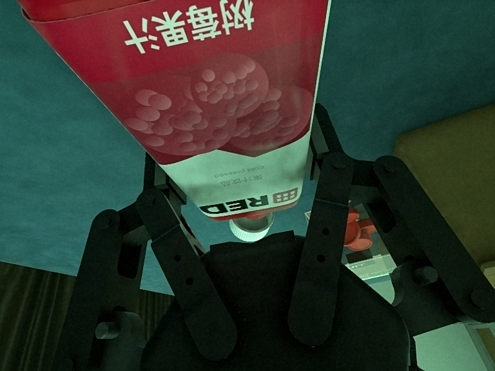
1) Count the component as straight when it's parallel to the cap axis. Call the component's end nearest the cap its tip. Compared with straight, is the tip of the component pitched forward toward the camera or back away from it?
The tip is pitched back away from the camera.

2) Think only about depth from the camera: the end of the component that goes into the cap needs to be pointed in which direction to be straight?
Toward the camera

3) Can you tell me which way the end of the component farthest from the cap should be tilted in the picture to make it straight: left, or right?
Right

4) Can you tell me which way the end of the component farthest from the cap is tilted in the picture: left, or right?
Left
